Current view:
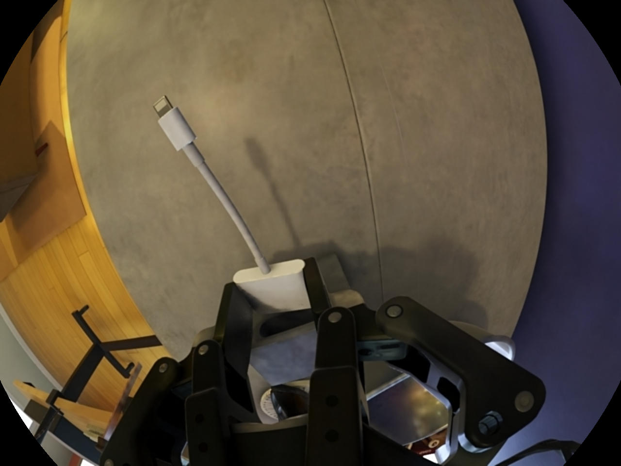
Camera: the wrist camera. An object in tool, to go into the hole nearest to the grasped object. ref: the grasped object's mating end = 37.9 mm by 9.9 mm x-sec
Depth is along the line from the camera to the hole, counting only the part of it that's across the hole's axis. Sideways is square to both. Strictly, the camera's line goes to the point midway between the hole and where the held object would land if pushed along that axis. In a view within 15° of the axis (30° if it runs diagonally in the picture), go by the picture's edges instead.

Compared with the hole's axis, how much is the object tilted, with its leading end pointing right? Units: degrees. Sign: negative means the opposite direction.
0

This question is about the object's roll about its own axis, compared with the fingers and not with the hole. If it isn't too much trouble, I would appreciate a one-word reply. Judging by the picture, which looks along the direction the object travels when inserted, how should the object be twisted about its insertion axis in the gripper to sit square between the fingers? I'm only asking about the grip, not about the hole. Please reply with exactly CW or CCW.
CCW

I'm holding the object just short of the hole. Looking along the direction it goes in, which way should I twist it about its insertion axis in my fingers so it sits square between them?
Counterclockwise

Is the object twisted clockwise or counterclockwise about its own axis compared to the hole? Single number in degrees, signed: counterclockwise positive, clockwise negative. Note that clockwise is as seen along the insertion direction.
-11

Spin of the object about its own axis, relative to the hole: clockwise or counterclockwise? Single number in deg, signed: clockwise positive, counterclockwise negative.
11

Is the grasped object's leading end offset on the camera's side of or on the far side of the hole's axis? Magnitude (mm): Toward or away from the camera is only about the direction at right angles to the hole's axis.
7.4 mm to the far side

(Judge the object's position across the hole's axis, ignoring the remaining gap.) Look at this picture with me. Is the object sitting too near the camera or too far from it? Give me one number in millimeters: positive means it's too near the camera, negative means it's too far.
-7.4 mm

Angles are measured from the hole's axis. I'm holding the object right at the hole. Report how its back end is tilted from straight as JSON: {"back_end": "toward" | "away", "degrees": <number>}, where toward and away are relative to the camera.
{"back_end": "toward", "degrees": 15}

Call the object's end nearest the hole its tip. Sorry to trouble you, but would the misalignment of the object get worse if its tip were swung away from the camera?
Yes
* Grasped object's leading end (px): (286, 306)
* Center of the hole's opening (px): (293, 319)
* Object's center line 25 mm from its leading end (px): (268, 275)
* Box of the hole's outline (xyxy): [259, 300, 330, 337]
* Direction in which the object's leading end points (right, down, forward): [0.28, 0.78, 0.57]
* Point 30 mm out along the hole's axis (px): (266, 275)
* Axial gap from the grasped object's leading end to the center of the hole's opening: 4.9 mm
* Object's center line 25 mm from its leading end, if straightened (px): (264, 270)
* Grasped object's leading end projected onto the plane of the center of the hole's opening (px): (290, 312)
